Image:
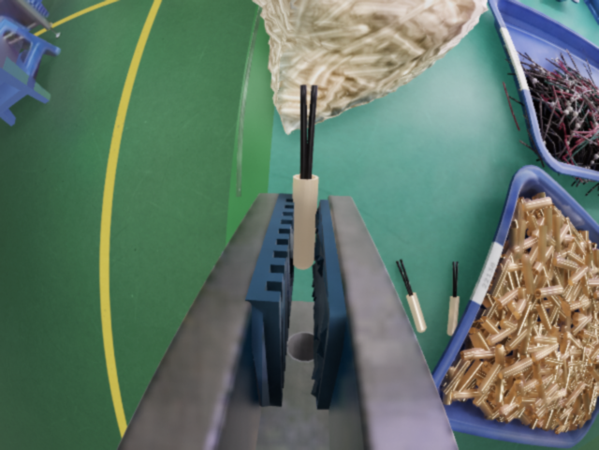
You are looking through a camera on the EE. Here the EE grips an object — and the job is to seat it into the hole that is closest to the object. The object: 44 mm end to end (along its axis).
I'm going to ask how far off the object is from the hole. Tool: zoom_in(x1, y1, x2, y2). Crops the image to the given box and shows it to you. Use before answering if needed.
zoom_in(180, 110, 470, 400)
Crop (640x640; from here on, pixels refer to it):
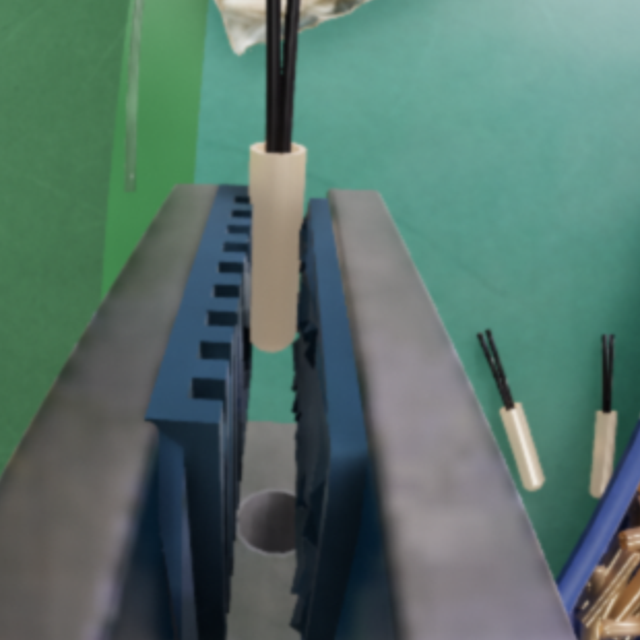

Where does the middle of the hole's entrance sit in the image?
[276, 521]

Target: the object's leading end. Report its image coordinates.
[270, 343]

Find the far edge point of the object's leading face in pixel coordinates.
[272, 331]

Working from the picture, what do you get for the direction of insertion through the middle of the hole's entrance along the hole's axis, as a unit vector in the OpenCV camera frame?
[-0.04, 0.87, 0.49]

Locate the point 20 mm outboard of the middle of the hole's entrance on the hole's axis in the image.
[284, 426]

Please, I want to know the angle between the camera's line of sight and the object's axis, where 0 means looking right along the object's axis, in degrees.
59

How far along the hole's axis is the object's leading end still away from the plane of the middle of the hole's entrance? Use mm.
31.2 mm

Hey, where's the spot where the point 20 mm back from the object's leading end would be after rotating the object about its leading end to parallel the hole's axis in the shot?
[279, 184]

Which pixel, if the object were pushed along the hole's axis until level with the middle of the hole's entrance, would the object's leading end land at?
[260, 508]

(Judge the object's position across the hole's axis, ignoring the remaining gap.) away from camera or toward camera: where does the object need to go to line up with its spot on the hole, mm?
toward camera, 2.2 mm

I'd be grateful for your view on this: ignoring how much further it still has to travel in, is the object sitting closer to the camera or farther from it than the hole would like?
farther

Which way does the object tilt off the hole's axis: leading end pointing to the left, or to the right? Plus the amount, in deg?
1° right

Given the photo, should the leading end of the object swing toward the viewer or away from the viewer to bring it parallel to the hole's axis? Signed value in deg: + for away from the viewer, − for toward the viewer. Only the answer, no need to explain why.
6

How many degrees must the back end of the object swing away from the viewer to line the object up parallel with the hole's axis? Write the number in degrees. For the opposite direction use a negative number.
-6

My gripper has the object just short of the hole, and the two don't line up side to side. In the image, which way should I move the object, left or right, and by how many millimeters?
Right, 2.3 mm

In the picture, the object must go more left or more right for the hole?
More right

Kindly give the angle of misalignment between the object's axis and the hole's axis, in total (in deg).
7
